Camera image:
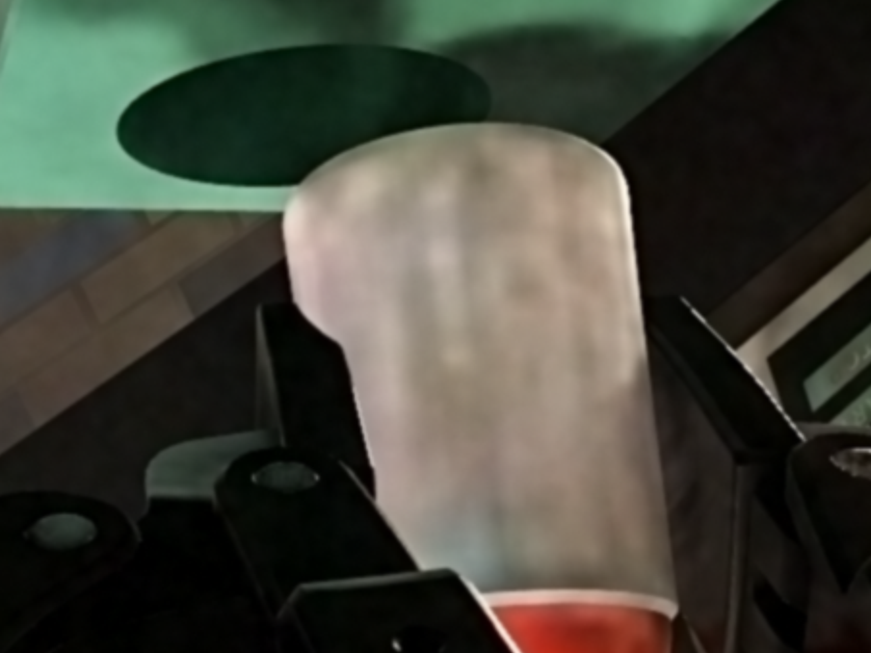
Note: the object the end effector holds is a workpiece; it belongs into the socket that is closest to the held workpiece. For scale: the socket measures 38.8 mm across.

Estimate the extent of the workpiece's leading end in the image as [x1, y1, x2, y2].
[283, 115, 620, 254]
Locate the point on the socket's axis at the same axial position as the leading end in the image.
[307, 176]
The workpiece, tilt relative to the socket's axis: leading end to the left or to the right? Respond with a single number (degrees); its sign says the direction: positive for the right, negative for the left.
0
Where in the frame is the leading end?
[449, 191]
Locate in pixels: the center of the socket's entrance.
[302, 123]
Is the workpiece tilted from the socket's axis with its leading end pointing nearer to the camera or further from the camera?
Further
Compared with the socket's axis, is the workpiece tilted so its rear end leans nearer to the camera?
Yes
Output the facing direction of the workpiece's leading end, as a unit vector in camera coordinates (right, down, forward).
[-0.03, -0.89, 0.45]
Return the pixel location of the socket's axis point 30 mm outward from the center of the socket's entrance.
[329, 407]
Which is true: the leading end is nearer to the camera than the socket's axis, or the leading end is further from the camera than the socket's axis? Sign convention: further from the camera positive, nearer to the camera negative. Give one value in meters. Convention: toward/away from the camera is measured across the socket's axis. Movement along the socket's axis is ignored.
0.0095
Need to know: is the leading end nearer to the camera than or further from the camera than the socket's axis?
Further
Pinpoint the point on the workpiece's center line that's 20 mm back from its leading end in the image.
[472, 370]
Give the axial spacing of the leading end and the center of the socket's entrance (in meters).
0.0059
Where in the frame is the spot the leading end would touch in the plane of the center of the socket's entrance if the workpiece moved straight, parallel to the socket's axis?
[442, 139]
